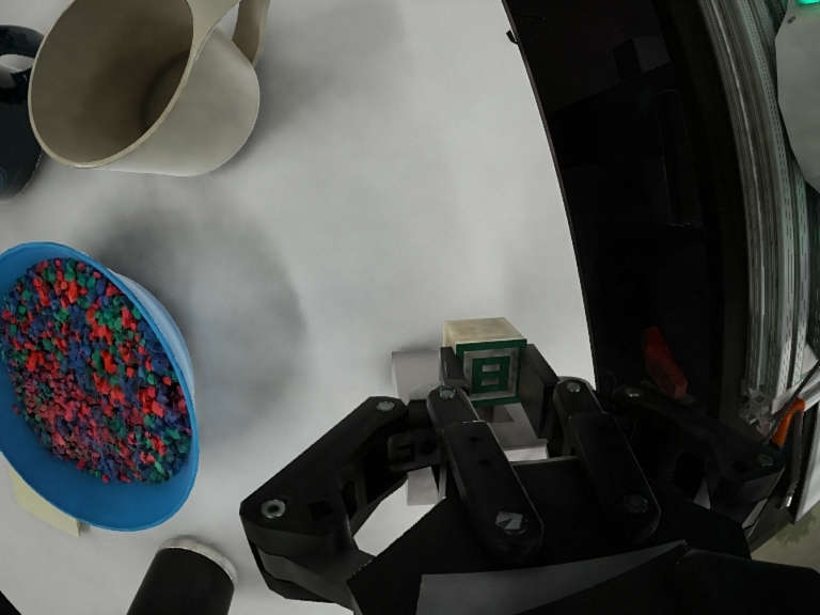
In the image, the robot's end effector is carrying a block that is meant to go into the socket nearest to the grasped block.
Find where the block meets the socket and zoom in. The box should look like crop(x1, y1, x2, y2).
crop(390, 290, 550, 450)
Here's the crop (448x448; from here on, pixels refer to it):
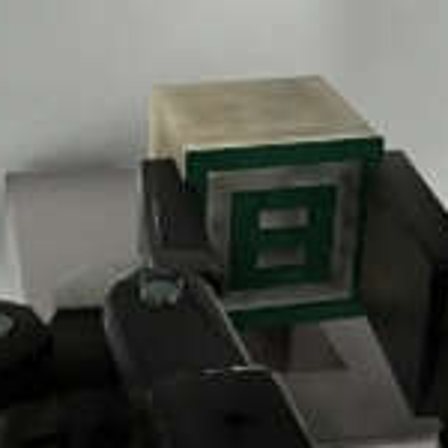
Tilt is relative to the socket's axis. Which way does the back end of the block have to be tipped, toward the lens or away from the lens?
Away from the lens
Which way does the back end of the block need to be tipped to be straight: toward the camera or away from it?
The back end needs to be tipped away from the camera.
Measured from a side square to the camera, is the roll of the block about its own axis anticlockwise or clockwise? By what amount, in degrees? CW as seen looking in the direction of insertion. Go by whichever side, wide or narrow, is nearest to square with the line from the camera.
16° anticlockwise
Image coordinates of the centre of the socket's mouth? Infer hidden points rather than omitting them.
x=230, y=330
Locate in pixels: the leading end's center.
x=253, y=281
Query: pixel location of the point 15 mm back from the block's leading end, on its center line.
x=257, y=192
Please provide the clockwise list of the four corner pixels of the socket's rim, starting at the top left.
x=123, y=294, x=295, y=285, x=348, y=369, x=153, y=382
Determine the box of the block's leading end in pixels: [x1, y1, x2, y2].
[147, 233, 369, 336]
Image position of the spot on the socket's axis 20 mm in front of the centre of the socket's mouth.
x=238, y=211
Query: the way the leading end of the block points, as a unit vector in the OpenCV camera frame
[0.02, 0.95, 0.30]
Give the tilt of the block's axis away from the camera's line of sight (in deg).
61
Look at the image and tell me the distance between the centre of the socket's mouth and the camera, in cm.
18.8 cm
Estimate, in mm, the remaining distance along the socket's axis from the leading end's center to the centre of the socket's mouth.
8.5 mm
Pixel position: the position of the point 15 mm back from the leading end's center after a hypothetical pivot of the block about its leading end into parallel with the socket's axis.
x=259, y=189
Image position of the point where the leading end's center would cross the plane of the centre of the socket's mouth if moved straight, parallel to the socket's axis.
x=249, y=330
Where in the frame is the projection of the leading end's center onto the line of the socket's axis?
x=234, y=281
